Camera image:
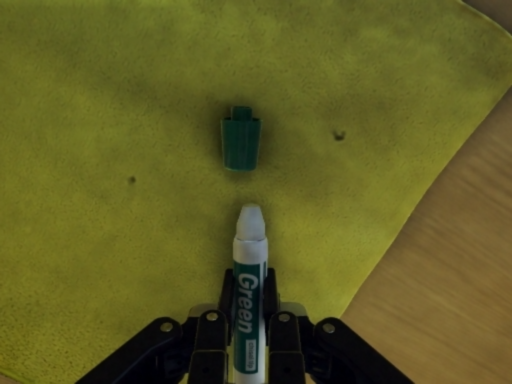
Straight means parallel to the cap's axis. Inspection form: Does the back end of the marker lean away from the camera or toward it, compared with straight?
The back end leans 6° toward the camera.
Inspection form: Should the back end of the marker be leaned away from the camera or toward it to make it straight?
The back end should be leaned 6° away from the camera.
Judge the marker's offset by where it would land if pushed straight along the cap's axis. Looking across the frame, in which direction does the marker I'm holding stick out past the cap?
To the right.
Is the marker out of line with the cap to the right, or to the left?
right
